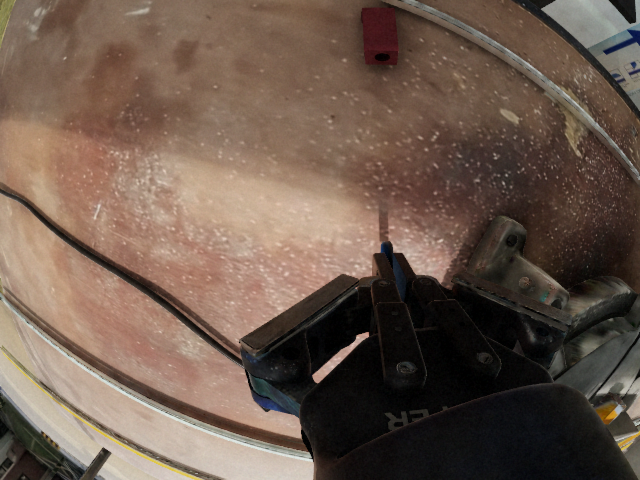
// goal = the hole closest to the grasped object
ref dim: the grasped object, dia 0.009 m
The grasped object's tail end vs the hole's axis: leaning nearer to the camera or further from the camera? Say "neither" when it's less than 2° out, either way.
nearer

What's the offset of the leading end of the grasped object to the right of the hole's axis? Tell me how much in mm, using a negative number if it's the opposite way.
2
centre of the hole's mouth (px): [382, 57]
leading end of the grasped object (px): [386, 241]
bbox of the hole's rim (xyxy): [374, 53, 390, 61]
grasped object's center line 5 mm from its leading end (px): [386, 249]
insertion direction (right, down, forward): [0.02, -1.00, -0.09]
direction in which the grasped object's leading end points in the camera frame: [0.00, -0.98, 0.19]
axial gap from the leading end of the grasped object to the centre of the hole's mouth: 125 mm
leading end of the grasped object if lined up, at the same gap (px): [383, 241]
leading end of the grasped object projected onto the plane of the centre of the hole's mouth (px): [385, 57]
